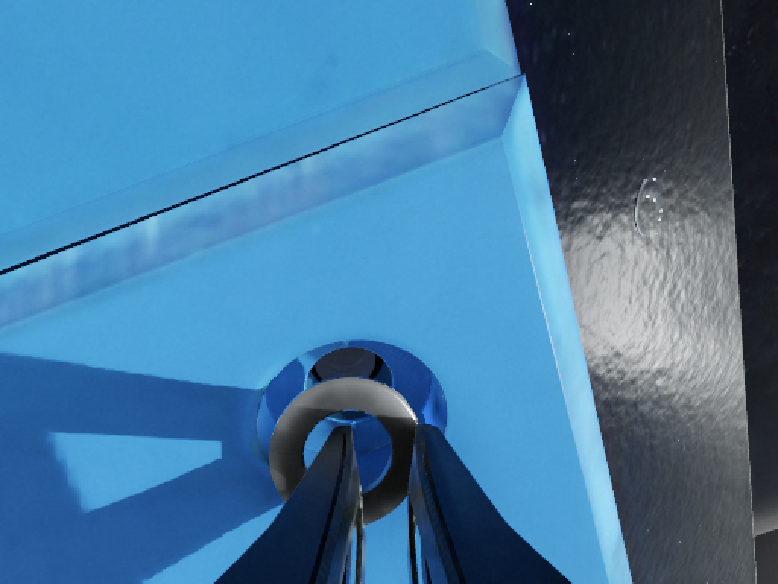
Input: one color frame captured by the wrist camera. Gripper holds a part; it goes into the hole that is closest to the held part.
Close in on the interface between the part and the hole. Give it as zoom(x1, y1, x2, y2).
zoom(140, 204, 520, 584)
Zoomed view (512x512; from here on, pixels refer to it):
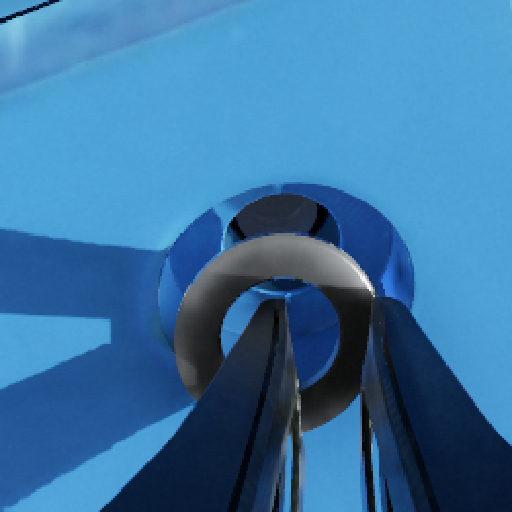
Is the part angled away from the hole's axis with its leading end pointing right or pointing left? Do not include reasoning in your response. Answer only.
Left
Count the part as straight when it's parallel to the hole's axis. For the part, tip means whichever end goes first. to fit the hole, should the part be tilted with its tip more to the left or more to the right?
right
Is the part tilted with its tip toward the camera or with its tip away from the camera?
It's tilted 17° with its tip away from the camera.
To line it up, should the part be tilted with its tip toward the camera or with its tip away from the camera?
Tilt it 17° with its tip toward the camera.
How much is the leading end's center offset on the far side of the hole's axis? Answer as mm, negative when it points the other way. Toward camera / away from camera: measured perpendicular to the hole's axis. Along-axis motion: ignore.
0.2
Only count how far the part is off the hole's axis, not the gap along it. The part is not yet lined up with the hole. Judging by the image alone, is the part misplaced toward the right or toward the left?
Toward the left
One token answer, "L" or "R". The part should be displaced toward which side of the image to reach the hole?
R
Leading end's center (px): (280, 330)
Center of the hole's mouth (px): (288, 298)
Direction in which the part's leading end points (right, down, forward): [-0.16, -0.07, 0.99]
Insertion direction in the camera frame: [-0.13, -0.36, 0.92]
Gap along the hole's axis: 7.2 mm
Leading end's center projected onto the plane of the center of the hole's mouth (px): (277, 300)
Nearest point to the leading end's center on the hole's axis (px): (292, 328)
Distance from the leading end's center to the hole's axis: 1.8 mm
